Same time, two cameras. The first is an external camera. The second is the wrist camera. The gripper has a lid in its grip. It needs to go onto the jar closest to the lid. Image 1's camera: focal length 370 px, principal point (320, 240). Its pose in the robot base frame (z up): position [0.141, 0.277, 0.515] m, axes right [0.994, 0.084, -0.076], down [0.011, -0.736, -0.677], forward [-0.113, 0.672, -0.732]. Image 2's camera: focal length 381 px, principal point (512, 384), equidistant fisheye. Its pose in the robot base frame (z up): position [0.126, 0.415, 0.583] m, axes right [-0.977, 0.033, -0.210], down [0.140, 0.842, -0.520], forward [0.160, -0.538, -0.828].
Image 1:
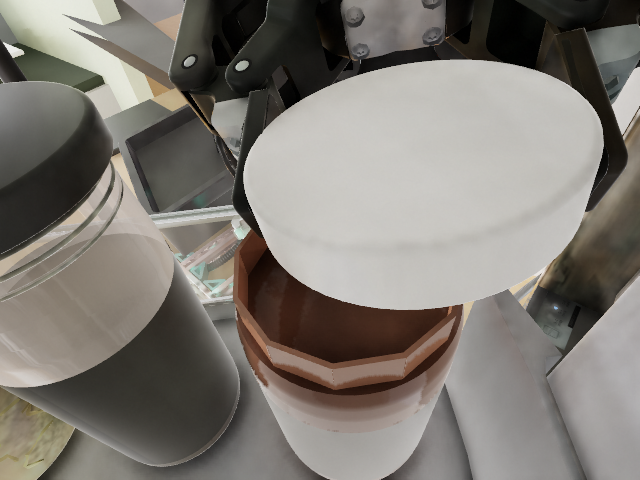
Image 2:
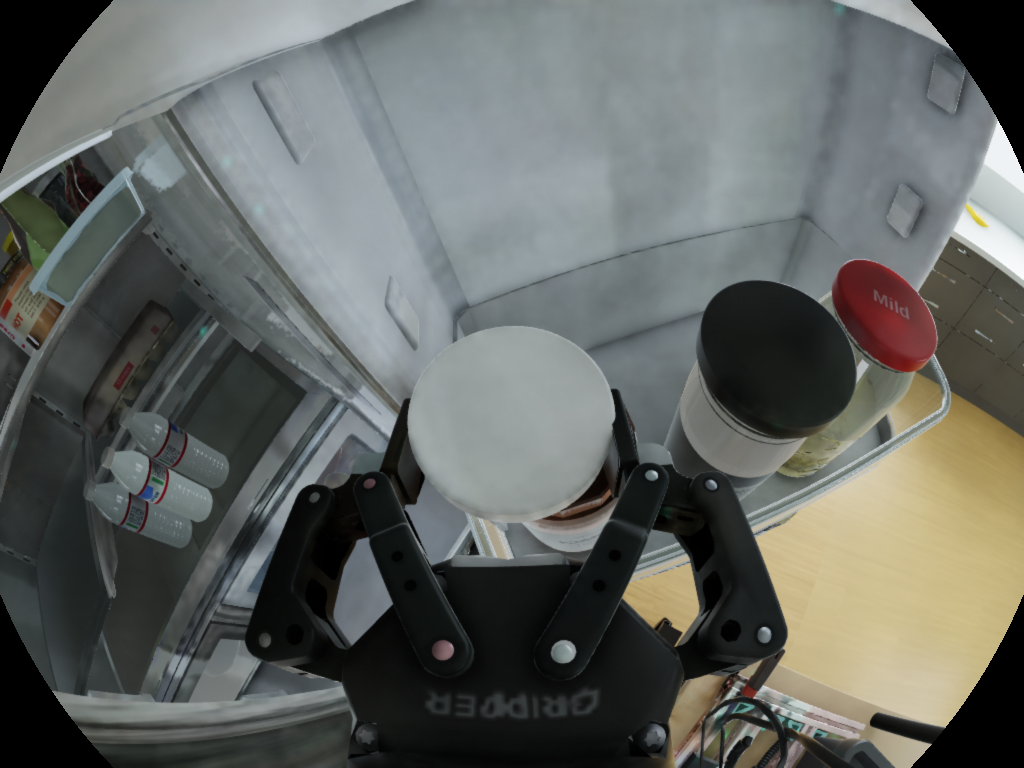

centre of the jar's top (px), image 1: (344, 257)
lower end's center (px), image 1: (405, 185)
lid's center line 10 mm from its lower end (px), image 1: (402, 150)
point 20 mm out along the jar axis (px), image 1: (342, 205)
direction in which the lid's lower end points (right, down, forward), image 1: [0.23, 0.70, 0.68]
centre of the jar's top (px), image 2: (557, 435)
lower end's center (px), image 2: (512, 426)
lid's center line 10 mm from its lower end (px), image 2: (510, 415)
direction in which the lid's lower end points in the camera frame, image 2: [0.05, 0.50, 0.86]
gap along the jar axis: 22.8 mm
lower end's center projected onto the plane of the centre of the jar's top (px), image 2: (523, 448)
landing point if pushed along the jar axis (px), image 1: (398, 246)

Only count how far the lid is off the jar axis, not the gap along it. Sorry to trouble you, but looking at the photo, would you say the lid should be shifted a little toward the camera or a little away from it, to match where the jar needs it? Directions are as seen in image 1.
toward

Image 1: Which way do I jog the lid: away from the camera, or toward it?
toward

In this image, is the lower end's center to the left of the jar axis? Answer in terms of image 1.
no

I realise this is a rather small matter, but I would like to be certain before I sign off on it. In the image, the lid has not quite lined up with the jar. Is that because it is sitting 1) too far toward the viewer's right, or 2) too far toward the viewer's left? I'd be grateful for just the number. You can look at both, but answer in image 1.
1

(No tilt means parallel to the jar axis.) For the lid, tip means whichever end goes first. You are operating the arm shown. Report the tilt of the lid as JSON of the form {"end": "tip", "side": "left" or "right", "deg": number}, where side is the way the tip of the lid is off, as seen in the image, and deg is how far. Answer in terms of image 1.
{"end": "tip", "side": "right", "deg": 9}

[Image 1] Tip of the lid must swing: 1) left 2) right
1

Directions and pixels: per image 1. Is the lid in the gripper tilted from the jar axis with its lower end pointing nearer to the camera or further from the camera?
nearer

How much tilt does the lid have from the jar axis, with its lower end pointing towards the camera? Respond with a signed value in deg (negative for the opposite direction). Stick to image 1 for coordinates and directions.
2

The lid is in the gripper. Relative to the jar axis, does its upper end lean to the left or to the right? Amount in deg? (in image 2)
right, 8°

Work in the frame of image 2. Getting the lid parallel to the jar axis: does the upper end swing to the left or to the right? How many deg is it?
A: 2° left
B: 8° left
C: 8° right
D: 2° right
B
